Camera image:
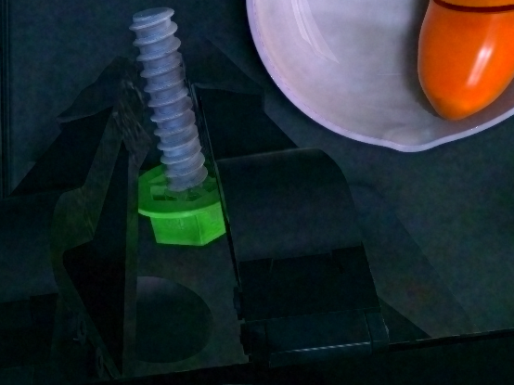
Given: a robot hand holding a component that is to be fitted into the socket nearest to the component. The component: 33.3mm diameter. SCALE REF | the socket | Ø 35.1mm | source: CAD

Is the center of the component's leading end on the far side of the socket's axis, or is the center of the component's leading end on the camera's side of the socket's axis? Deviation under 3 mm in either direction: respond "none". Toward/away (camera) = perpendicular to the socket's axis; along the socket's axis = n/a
Far side
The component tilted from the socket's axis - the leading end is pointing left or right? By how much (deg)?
21.1° right
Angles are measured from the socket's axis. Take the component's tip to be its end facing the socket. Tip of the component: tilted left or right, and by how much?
Right by 21.1°
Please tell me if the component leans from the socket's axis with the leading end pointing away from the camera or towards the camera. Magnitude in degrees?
2.3° towards
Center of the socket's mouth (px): (153, 316)
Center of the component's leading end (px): (196, 222)
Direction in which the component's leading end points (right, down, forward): [0.19, 0.90, 0.39]
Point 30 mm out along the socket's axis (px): (169, 230)
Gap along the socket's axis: 28 mm
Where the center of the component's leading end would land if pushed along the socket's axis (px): (180, 298)
